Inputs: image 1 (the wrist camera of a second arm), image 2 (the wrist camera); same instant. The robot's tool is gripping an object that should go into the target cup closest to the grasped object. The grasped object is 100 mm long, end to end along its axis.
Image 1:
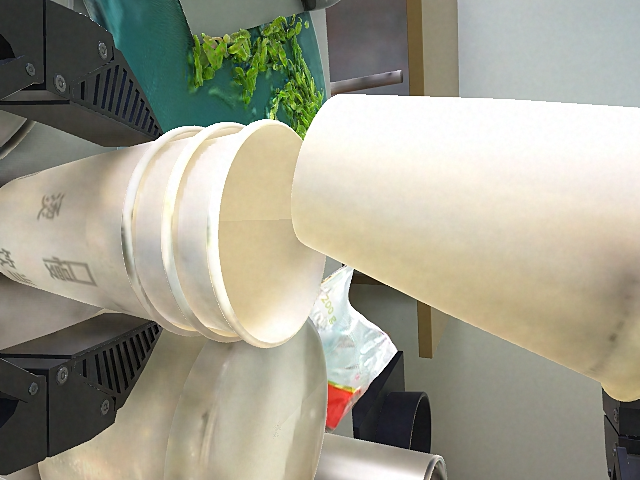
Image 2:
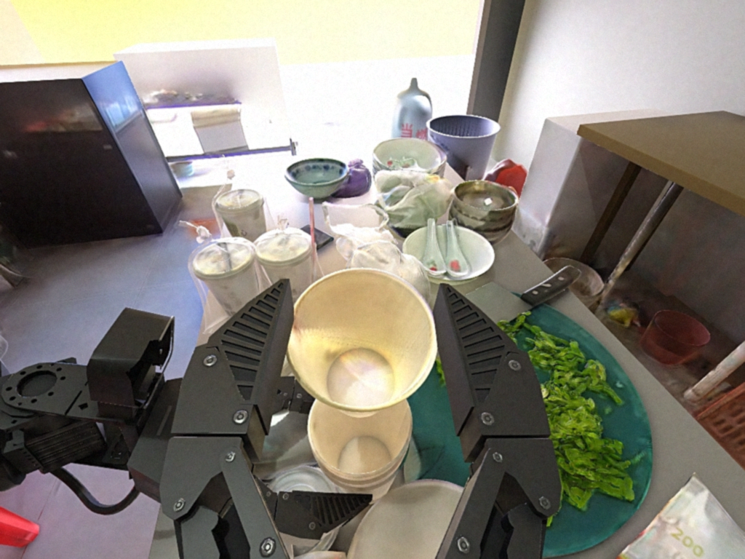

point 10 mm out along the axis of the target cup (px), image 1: [308, 234]
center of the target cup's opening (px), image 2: [359, 418]
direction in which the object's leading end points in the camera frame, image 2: [-0.04, 0.53, 0.85]
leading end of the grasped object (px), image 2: [360, 381]
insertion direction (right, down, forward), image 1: [-0.91, -0.01, 0.41]

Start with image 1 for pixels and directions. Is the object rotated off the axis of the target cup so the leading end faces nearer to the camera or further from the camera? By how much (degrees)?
nearer, 2°
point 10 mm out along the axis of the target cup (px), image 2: [359, 412]

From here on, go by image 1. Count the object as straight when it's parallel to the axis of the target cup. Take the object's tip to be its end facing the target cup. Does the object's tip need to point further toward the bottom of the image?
Yes
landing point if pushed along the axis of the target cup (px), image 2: [361, 392]
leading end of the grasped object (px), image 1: [327, 172]

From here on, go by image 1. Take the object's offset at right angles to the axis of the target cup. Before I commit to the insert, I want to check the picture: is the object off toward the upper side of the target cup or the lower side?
It's off toward the upper side in the picture.

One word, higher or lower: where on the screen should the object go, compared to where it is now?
lower
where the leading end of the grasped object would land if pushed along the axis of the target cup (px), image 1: [284, 174]
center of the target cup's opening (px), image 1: [282, 234]
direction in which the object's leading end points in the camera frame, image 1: [-0.90, -0.28, 0.35]

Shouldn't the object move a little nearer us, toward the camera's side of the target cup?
Yes
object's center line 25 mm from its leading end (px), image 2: [360, 372]
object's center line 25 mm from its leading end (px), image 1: [397, 190]
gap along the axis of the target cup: 16.8 mm

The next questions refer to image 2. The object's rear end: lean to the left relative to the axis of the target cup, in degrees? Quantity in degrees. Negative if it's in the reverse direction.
-1

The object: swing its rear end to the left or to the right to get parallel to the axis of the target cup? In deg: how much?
left, 1°
